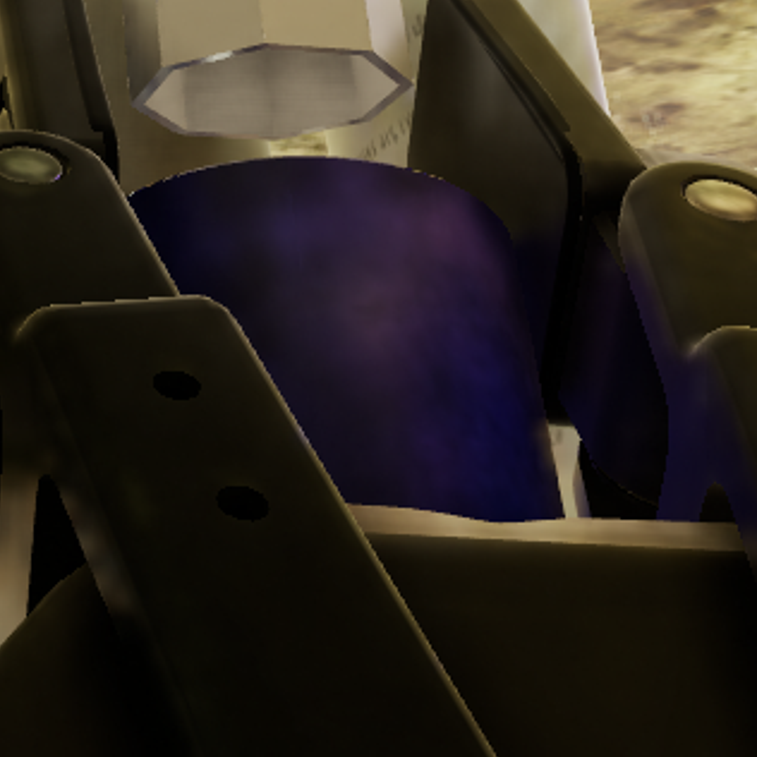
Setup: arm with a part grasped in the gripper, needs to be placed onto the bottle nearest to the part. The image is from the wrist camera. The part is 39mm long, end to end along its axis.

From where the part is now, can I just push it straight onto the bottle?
No. Tilt the part's back end 12° away from the viewer, pivoting on its leading end. Then slide it straight on.
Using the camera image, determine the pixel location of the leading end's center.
(287, 264)
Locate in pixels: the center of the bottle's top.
(269, 95)
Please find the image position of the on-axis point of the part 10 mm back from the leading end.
(300, 382)
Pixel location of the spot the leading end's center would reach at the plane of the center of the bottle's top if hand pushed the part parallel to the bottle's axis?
(267, 96)
